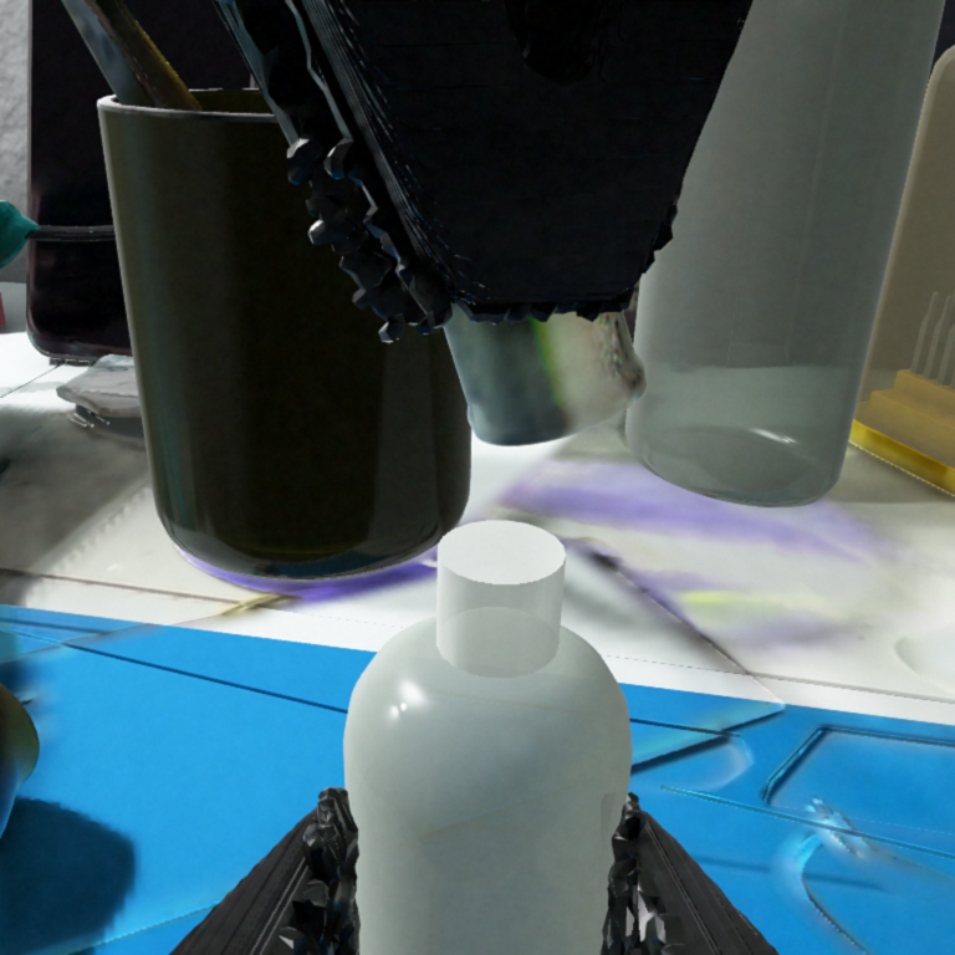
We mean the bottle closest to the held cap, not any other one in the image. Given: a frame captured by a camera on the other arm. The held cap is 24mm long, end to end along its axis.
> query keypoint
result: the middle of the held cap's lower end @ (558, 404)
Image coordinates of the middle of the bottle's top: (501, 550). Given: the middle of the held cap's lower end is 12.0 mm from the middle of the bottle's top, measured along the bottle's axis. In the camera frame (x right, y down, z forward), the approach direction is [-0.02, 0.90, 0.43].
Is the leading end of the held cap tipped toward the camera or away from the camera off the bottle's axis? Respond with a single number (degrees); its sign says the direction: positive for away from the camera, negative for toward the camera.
0
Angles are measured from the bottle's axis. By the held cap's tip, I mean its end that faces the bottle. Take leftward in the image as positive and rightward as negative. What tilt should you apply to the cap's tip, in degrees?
19°
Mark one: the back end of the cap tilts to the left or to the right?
left
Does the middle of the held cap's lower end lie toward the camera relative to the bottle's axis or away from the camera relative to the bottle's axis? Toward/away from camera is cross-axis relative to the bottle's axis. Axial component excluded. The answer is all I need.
Away
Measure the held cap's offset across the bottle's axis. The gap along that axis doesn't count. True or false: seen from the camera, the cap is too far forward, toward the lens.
False
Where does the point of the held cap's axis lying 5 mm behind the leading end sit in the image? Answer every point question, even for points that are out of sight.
(541, 348)
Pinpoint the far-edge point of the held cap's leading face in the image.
(558, 374)
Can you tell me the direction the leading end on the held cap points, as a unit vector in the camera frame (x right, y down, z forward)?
[0.30, 0.87, 0.38]
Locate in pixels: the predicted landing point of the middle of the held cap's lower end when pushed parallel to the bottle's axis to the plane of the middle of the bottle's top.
(550, 533)
